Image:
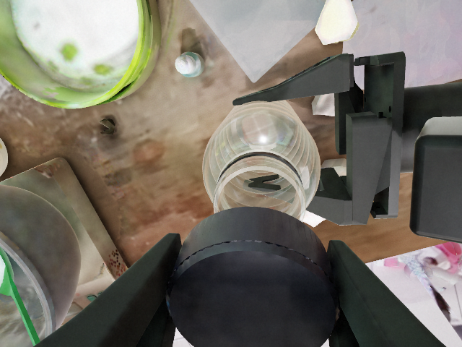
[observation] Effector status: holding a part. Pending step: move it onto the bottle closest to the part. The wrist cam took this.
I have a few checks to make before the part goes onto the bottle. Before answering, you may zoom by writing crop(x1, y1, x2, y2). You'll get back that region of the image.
crop(120, 67, 400, 347)
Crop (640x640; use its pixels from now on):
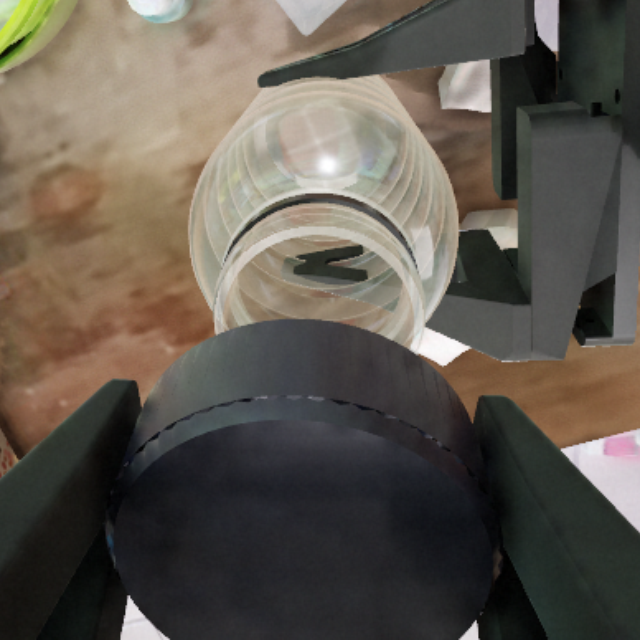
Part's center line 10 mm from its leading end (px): [299, 535]
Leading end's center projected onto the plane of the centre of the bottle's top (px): [311, 305]
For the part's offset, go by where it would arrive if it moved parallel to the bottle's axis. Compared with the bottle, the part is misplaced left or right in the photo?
Left
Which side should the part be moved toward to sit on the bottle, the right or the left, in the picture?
right
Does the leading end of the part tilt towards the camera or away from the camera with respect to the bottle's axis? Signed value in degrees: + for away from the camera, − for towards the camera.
-6
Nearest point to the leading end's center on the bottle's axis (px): [312, 491]
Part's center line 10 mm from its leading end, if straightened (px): [299, 527]
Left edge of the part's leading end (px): [136, 451]
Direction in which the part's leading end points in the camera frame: [0.10, -0.43, 0.90]
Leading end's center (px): [303, 463]
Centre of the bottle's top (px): [317, 325]
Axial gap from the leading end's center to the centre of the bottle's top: 42.8 mm
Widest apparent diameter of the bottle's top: 211 px
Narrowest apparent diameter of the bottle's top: 189 px
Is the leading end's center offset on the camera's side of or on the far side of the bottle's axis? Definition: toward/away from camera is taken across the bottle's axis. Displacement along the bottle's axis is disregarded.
Camera's side
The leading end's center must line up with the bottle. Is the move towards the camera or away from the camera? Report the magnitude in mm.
Away, 3.7 mm
